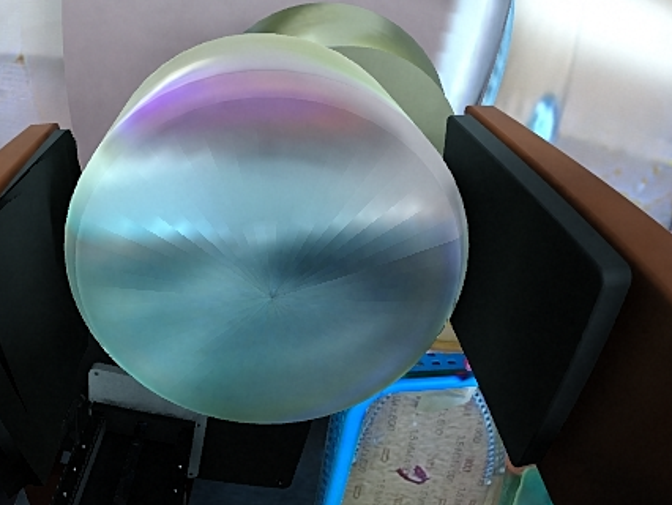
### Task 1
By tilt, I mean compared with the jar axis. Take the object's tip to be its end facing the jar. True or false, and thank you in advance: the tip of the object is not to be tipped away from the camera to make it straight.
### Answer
False
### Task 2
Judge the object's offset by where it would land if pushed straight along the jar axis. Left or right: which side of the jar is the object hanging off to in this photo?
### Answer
left
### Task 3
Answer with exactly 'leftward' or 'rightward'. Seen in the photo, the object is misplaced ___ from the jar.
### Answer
leftward
